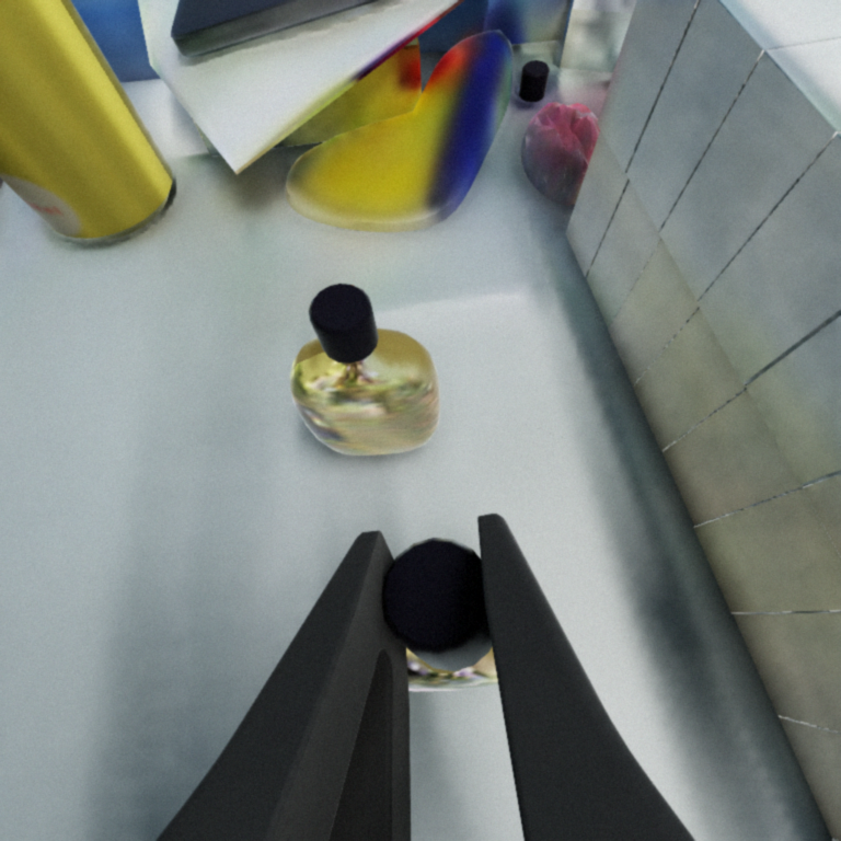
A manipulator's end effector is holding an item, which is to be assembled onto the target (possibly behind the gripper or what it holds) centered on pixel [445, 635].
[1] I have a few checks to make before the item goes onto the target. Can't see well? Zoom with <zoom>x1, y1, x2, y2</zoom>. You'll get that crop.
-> <zoom>370, 540, 550, 720</zoom>
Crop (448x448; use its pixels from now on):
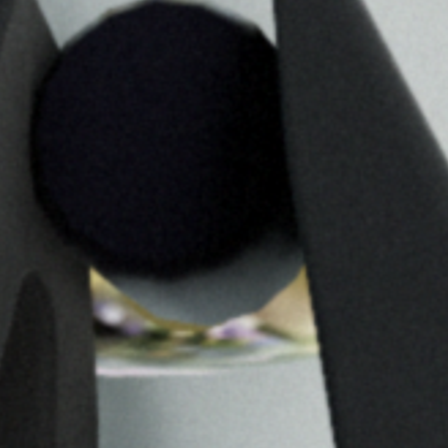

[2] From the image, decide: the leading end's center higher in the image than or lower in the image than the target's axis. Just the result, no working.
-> Higher

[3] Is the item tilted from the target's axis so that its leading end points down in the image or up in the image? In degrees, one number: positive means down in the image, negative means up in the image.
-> 13

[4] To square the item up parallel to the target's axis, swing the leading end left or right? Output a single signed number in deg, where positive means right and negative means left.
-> -10

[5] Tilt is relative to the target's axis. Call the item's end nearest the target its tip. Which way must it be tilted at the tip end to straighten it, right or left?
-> left

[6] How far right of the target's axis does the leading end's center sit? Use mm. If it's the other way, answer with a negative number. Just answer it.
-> 1

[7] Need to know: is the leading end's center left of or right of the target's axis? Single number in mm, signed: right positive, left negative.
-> 1
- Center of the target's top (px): [186, 237]
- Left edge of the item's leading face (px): [82, 194]
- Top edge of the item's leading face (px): [202, 68]
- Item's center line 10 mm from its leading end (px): [172, 144]
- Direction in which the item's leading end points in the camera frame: [0.21, 0.59, 0.78]

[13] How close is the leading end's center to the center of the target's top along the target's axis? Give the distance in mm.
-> Unclear from nearly end-on: about 7 to 18 mm. A look from the side would help.
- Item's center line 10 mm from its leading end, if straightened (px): [204, 187]
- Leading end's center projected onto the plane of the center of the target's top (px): [199, 191]
